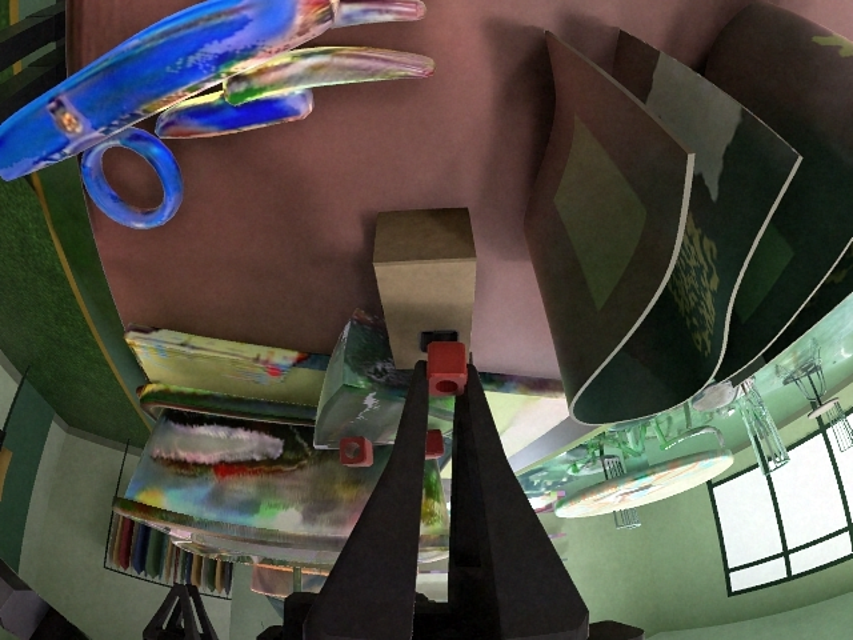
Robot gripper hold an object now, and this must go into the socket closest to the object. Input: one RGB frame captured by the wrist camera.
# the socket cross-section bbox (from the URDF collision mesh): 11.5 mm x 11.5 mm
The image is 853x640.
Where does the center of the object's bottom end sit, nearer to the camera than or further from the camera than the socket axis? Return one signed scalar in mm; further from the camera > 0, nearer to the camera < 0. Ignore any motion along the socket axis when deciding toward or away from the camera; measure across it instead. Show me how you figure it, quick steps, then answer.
Leading end at [446, 352], socket at [438, 342]
Gap along the axis ≈ 4.8 mm
Pushed straight in, it lands at [445, 338]
Its miss has a component of 3.1 px nearer to the camera
Scale that way ≈ 1.87 px/mm
Offset = 3.1 / 1.87 = 1.7 mm
Answer: -1.7
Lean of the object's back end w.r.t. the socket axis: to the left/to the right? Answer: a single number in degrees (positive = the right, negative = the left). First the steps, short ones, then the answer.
Leading end at [446, 352]
10 mm back along its center line: [446, 380]
If it were straight, that would be at [447, 382]
The difference has a component of 1.3 px to the left
At about 3.59 px/mm, that's 1.3 / 3.59 = 0.4 mm
Its back end leans asin(0.4 / 10) = 2° that way, so its leading end points to the right
Answer: -2
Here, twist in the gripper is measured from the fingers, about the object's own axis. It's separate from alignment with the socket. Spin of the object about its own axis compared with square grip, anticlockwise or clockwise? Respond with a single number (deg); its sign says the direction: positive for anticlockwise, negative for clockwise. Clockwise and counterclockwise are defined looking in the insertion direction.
6
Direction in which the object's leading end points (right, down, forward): [0.02, -0.74, 0.67]
